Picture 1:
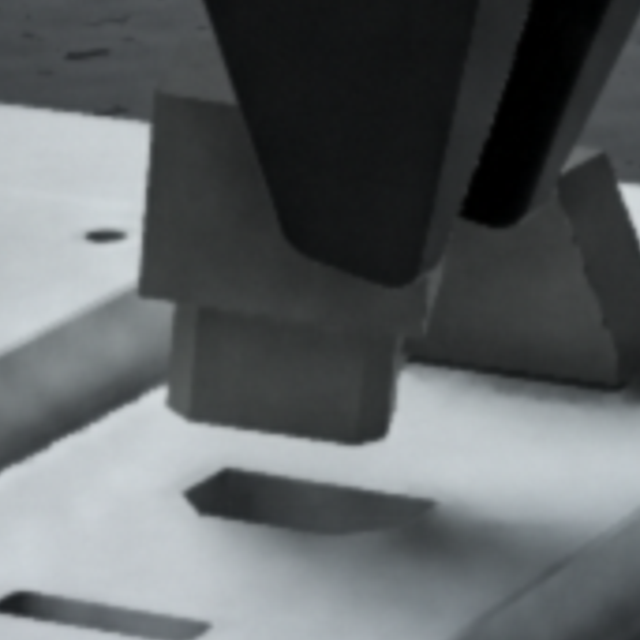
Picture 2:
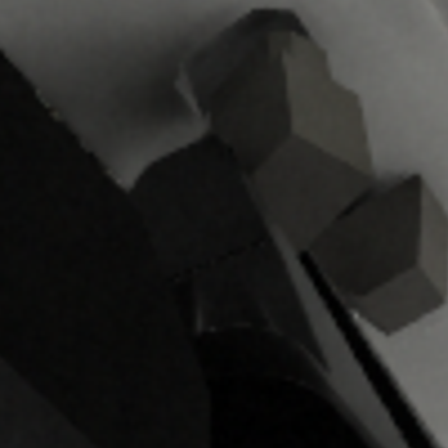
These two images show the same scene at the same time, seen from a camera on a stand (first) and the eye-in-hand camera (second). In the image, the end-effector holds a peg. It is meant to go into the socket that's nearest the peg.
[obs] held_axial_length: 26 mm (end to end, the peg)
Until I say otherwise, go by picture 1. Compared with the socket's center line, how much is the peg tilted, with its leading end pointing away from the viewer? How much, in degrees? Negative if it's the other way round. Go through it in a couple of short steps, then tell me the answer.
Leading end at (279, 412)
10 mm back along its center line: (291, 288)
If it were straight, that would be at (273, 283)
The difference has a component of 3.8 px toward the viewer
At about 3.96 px/mm, that's 3.8 / 3.96 = 1.0 mm
Its back end leans asin(1.0 / 10) = 6° that way, so its leading end points away from the viewer
Final answer: 6

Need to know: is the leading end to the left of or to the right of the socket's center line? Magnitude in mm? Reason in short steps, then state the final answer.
Leading end at (279, 412), socket at (299, 503)
Gap along the axis ≈ 6.8 mm
Pushed straight in, it lands at (283, 498)
Its miss has a component of 16.6 px to the left
Scale that way ≈ 13.36 px/mm
Offset = 16.6 / 13.36 = 1.2 mm
Final answer: 1.2 mm left

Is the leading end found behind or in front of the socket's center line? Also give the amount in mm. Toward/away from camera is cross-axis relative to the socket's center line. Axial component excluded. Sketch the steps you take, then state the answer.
Picture 1: leading end at (279, 412), socket at (299, 503)
Picture 2: leading end at (262, 79), socket at (239, 56)
Let g be the gap along the axis, d the offset away from picture 1's camera, and s the offset to the right in picture 1
s ≈ -1.2 mm
In picture 1 it looks 6.8 mm out along the axis: 0.94 g + 0.33 d = 6.8
In picture 2 it looks 1.8 mm across the axis (right is positive): 0.7 d - 0.72 s = 1.8
Solving: g = 6.8 mm, d = 1.3 mm
Final answer: 1.3 mm behind

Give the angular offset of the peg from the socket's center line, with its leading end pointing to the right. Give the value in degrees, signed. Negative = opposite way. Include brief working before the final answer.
Leading end at (279, 412)
10 mm back along its center line: (291, 288)
If it were straight, that would be at (273, 283)
The difference has a component of 17.5 px to the right
At about 13.6 px/mm, that's 17.5 / 13.6 = 1.3 mm
Its back end leans asin(1.3 / 10) = 7° that way, so its leading end points to the left
Final answer: -7
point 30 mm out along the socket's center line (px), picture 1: (283, 113)
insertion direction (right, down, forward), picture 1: [0.00, 0.92, 0.40]
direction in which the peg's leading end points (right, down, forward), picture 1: [-0.13, 0.87, 0.47]
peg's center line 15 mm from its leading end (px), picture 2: (271, 153)
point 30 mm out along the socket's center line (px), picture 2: (291, 190)
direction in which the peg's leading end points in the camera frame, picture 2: [-0.04, -0.65, 0.76]
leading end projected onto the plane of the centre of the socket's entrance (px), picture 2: (251, 52)
